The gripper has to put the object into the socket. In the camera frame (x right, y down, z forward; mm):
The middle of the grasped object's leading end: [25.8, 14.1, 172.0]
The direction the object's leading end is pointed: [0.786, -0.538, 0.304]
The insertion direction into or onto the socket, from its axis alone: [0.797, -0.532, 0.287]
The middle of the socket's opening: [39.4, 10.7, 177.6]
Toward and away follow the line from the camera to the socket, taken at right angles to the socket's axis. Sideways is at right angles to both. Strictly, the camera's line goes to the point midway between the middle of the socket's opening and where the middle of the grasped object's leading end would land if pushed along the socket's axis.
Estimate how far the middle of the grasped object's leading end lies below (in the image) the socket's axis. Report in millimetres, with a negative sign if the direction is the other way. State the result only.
-4.4
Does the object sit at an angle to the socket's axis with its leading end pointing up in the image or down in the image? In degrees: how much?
0.8° up
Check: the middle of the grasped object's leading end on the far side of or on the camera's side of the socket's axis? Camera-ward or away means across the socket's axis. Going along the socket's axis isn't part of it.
camera's side
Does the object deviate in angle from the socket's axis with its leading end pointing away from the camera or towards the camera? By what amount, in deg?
0.9° away
